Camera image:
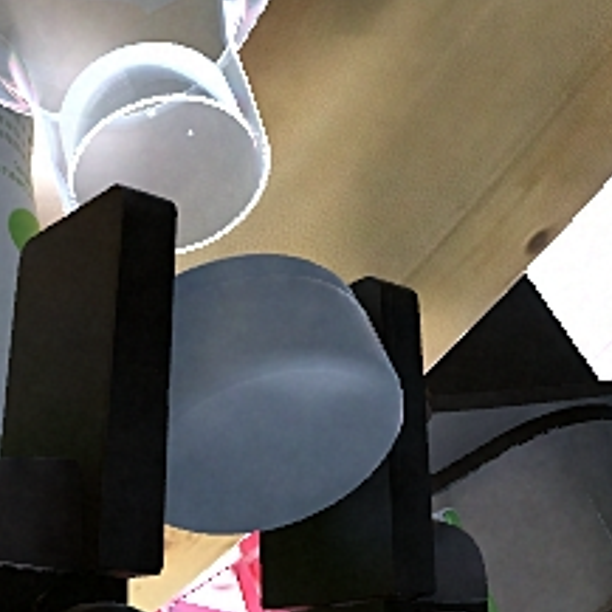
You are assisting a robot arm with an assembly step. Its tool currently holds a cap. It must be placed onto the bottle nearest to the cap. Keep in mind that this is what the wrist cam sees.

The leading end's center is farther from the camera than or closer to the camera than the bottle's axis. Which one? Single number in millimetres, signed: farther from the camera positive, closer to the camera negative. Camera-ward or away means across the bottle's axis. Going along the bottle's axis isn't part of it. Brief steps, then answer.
Leading end at [230, 355], bottle at [166, 177]
Gap along the axis ≈ 16.9 mm
Pushed straight on, it lands at [195, 254]
Its miss has a component of 82.1 px farther from the camera
Scale that way ≈ 6.25 px/mm
Offset = 82.1 / 6.25 = 13.1 mm
Answer: 13.1

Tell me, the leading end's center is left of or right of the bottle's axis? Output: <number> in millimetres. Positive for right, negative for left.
0.3
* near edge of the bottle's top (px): [138, 92]
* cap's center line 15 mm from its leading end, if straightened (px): [269, 460]
